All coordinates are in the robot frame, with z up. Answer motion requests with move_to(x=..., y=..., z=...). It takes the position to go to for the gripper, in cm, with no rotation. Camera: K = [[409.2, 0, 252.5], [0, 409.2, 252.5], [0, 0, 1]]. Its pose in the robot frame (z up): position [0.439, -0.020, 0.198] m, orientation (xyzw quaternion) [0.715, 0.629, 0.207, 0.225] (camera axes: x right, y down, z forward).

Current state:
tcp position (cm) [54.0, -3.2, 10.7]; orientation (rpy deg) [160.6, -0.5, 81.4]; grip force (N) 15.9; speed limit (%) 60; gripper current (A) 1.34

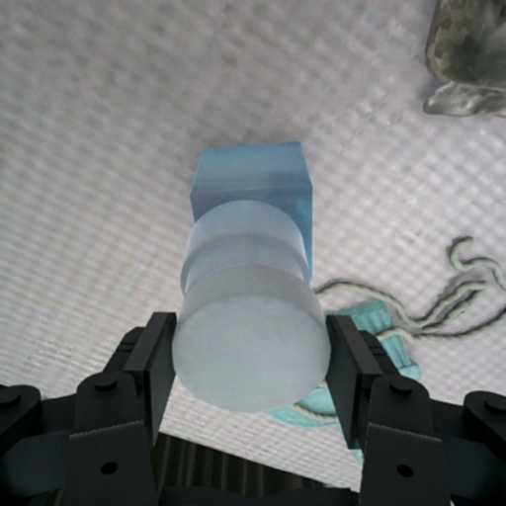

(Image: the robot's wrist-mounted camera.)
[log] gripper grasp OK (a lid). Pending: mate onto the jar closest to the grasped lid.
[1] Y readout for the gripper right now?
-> -3.2

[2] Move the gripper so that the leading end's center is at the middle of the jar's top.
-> move_to(x=53.9, y=-3.4, z=10.4)

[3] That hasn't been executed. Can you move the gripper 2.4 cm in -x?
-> move_to(x=51.6, y=-3.2, z=10.7)
